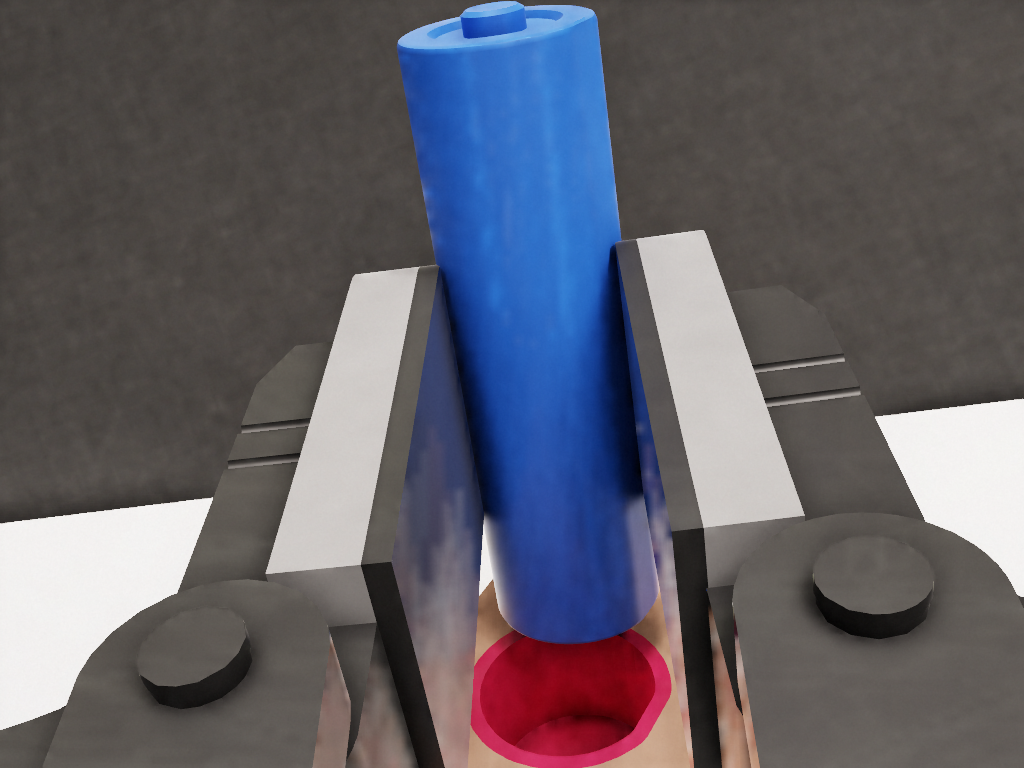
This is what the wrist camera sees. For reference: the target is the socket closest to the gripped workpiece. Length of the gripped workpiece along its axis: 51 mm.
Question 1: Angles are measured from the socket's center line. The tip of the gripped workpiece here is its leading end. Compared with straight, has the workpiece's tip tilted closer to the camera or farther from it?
Closer to the camera.
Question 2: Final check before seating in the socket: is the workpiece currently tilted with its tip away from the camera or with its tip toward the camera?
It is tilted with its tip 6° toward the camera.
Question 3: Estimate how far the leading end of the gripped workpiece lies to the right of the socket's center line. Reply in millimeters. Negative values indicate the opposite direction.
2.2
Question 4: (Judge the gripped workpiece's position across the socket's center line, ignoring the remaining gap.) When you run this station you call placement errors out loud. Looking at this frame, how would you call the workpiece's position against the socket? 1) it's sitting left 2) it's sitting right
2
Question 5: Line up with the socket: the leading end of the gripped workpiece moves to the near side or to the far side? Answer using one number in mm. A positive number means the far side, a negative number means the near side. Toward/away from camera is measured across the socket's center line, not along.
-6.3
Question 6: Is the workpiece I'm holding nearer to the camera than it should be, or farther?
It's farther than it should be.
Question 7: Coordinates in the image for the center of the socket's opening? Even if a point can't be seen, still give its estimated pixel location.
(566, 687)
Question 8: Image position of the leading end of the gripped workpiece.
(579, 599)
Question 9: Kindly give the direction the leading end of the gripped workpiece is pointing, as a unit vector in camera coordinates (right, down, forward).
[0.14, 0.89, 0.43]
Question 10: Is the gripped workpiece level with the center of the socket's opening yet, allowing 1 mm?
no
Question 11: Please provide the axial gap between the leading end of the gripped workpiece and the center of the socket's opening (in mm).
4.0
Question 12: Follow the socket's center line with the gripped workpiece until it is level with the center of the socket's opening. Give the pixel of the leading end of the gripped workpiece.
(583, 632)
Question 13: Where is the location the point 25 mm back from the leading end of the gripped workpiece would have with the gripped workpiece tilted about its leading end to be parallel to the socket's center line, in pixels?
(543, 357)
